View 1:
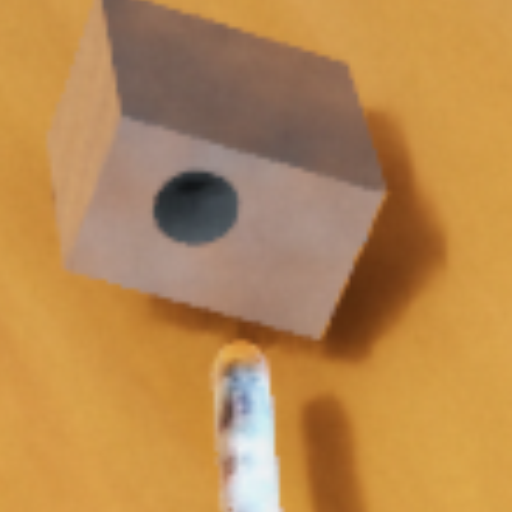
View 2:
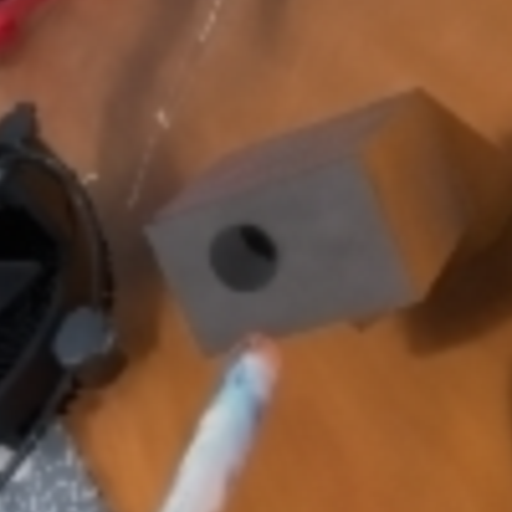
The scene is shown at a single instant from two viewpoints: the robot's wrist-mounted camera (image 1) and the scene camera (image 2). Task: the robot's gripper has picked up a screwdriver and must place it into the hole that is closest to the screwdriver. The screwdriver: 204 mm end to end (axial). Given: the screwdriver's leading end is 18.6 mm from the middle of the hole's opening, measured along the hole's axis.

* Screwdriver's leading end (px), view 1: [238, 356]
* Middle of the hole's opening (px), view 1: [196, 208]
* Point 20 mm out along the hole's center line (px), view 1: [213, 295]
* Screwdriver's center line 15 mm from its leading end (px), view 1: [251, 450]
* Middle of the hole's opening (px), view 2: [243, 258]
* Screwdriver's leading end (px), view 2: [258, 351]
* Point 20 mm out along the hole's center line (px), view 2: [190, 314]
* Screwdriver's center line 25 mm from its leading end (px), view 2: [219, 475]
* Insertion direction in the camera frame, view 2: [0.48, -0.45, 0.75]
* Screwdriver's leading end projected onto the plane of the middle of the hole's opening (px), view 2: [302, 295]
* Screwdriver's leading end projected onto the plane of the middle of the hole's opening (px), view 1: [221, 274]
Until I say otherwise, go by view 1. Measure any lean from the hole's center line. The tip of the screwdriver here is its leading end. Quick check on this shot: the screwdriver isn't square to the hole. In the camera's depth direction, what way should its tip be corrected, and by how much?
Away from the camera, 12.6°
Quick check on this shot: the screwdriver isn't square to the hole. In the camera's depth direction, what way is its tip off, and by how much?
Toward the camera, 12.6°
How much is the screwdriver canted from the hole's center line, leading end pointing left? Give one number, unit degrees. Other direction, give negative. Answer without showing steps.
-2.6
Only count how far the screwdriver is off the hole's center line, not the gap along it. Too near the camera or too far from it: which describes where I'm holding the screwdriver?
Too far from it.
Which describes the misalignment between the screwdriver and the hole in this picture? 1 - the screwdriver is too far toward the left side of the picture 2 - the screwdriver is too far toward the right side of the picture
2
